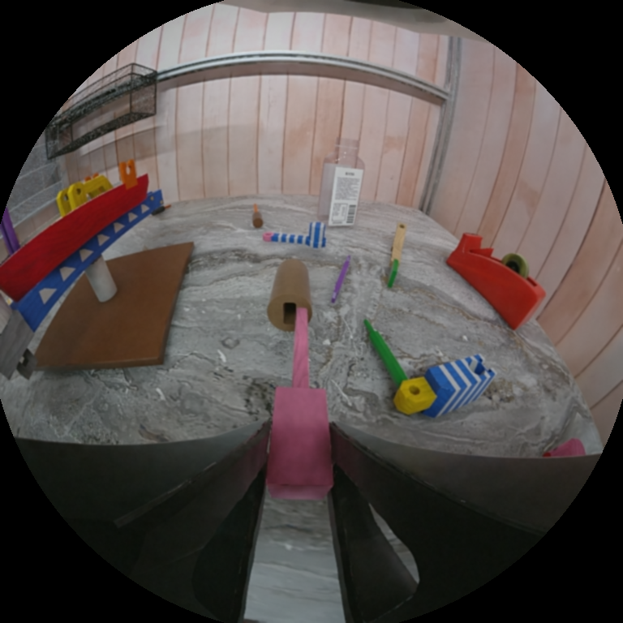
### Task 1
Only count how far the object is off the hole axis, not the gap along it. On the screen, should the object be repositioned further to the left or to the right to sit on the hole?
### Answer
It should be repositioned further to the left.
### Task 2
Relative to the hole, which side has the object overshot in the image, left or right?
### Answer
Right
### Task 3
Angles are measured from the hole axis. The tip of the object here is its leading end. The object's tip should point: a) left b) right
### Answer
a
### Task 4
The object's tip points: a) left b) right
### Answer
b
